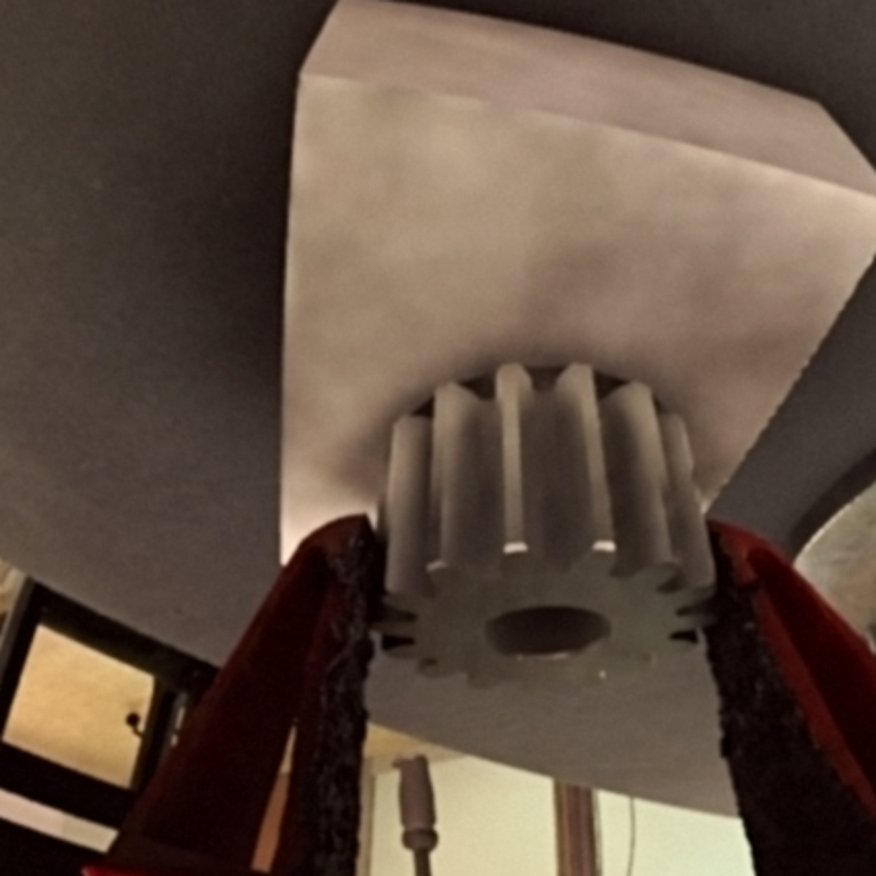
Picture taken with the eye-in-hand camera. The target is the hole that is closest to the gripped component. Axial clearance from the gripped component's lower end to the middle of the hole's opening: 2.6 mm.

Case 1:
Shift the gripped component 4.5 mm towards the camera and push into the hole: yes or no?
No. That move goes the wrong way. Shift the gripped component 4.5 mm away from the camera. Then push it straight in.
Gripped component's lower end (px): [536, 468]
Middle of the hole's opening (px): [536, 472]
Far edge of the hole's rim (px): [541, 550]
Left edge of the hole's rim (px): [388, 482]
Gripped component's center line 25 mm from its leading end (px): [545, 634]
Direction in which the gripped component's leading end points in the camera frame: [0.02, -0.72, 0.69]
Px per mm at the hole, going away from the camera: 4.2
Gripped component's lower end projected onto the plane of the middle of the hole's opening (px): [535, 453]
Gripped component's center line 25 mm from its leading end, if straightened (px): [546, 632]
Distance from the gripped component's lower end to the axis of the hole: 4.5 mm
